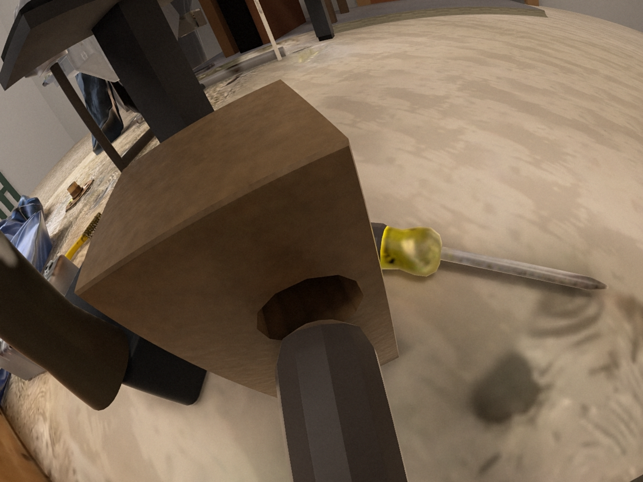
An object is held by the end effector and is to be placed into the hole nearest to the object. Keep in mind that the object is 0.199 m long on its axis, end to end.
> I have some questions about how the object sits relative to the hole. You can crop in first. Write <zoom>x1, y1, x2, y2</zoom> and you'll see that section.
<zoom>130, 132, 480, 482</zoom>
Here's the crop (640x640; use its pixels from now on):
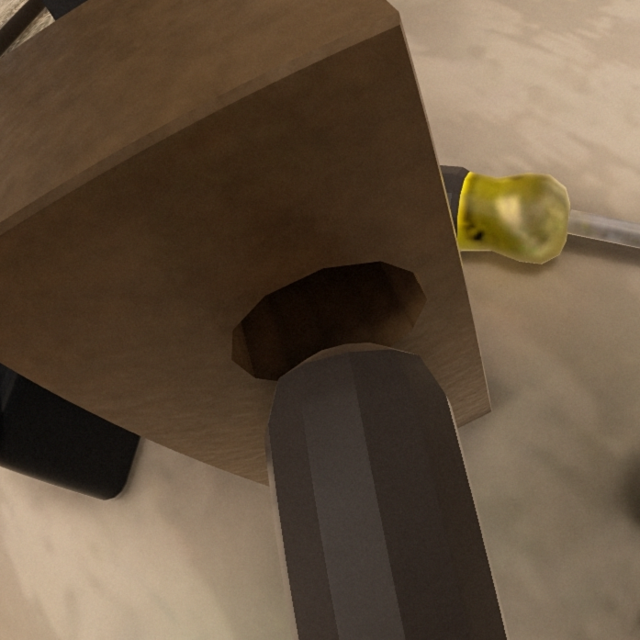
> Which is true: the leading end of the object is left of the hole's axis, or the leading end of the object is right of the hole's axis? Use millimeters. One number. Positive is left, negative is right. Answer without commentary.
-0.3
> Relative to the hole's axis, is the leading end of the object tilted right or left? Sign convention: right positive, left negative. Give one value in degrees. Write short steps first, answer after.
Leading end at (345, 361)
30 mm back along its center line: (392, 586)
If it were straight, that would be at (432, 575)
The difference has a component of 41.6 px left
At about 8.96 px/mm, that's 41.6 / 8.96 = 4.6 mm
Its back end leans asin(4.6 / 30) = 9° that way, so its leading end points right
So: 9
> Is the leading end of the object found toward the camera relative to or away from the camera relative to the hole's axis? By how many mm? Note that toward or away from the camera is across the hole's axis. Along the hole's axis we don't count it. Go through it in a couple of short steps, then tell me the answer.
Leading end at (345, 361), hole at (331, 330)
Gap along the axis ≈ 1.2 mm
Pushed straight in, it lands at (342, 353)
Its miss has a component of 25.0 px away from the camera
Scale that way ≈ 3.7 px/mm
Offset = 25.0 / 3.7 = 6.8 mm
So: 6.8 mm away
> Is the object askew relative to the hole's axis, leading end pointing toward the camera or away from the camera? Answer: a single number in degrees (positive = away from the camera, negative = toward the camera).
-4
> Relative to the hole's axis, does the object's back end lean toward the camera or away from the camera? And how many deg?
4 degrees away
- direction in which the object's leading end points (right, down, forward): [-0.18, -0.75, 0.64]
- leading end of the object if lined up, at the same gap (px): (334, 338)
